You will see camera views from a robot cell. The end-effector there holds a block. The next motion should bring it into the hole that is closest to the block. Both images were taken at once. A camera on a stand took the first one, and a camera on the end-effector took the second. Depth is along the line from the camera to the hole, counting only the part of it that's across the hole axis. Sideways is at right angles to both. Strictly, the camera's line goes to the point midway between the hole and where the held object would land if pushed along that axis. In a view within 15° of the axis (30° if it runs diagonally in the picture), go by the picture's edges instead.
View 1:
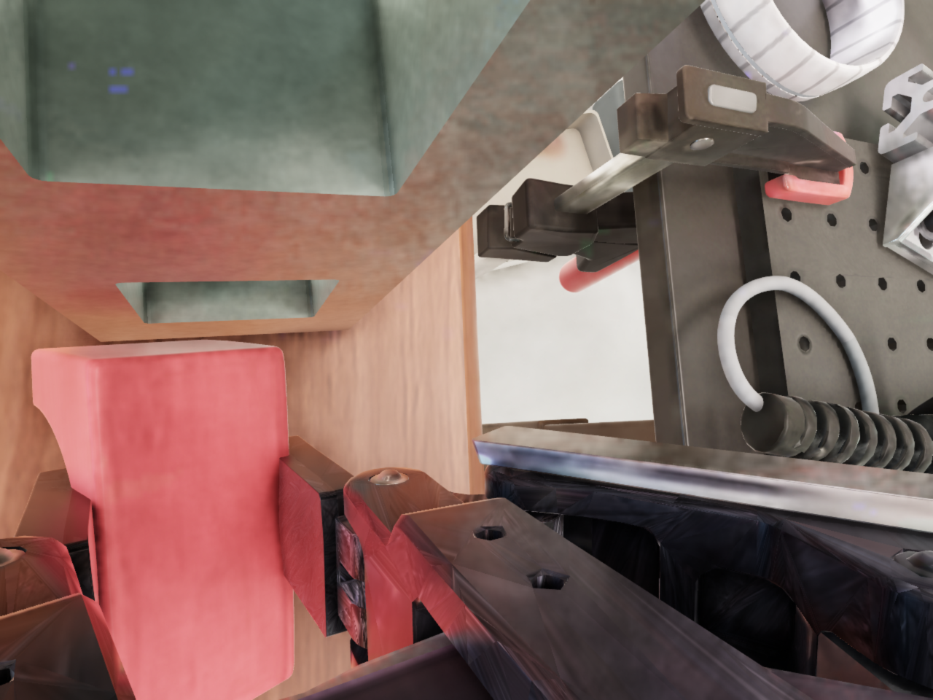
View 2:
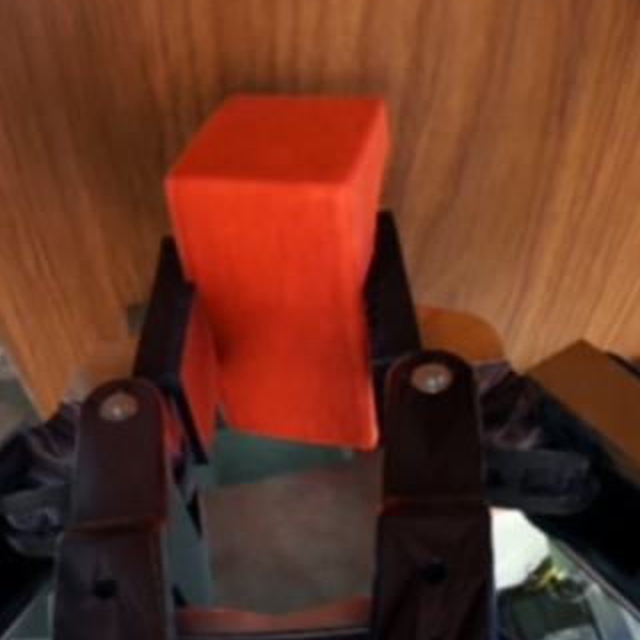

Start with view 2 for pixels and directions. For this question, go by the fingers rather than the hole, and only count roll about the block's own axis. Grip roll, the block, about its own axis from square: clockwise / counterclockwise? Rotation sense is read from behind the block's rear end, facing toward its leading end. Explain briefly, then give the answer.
Across its leading end, its midline runs from (250, 379) to (389, 397)
Square in the fingers, that would run from (246, 395) to (390, 380)
So it's rolled about 17° clockwise
Final answer: clockwise
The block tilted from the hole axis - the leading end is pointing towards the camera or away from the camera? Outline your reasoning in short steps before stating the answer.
If it were straight, the block would be seen about 29° from end-on
It's seen about 42° from end-on
Its rear end leans 42 - 29 = 13° away from the camera, so its leading end points towards the camera
Final answer: towards
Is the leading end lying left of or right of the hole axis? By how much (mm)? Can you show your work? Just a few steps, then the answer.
Leading end at (318, 389), hole at (262, 408)
Gap along the axis ≈ 7.4 mm
Pushed straight in, it lands at (320, 405)
Its miss has a component of 57.9 px right
Scale that way ≈ 4.78 px/mm
Offset = 57.9 / 4.78 = 12.1 mm
Final answer: 12.1 mm right
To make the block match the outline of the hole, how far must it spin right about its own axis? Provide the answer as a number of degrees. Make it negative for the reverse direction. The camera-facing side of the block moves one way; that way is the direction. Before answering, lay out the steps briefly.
Across its leading end, its midline runs from (250, 379) to (389, 397)
Matched to the hole, that would run from (246, 404) to (388, 372)
So it's rolled about 27° left
Final answer: 27
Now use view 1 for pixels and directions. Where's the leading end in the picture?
(159, 346)
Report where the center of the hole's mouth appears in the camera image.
(234, 303)
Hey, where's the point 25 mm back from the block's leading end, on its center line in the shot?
(167, 492)
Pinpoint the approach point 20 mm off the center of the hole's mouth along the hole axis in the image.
(242, 414)
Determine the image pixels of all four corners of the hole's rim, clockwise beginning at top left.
(112, 282), (340, 279), (314, 317), (145, 323)
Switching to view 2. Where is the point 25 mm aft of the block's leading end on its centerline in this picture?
(304, 299)
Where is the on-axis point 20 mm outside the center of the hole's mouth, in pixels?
(248, 360)
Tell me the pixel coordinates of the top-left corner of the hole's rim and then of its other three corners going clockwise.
(179, 362), (319, 332), (355, 457), (197, 490)
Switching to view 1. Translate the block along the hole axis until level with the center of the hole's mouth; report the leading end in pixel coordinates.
(156, 302)
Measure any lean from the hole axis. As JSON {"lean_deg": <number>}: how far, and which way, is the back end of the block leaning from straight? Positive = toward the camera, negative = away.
{"lean_deg": -13}
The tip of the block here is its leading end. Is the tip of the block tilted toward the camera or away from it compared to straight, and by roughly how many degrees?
Toward the camera, 13°
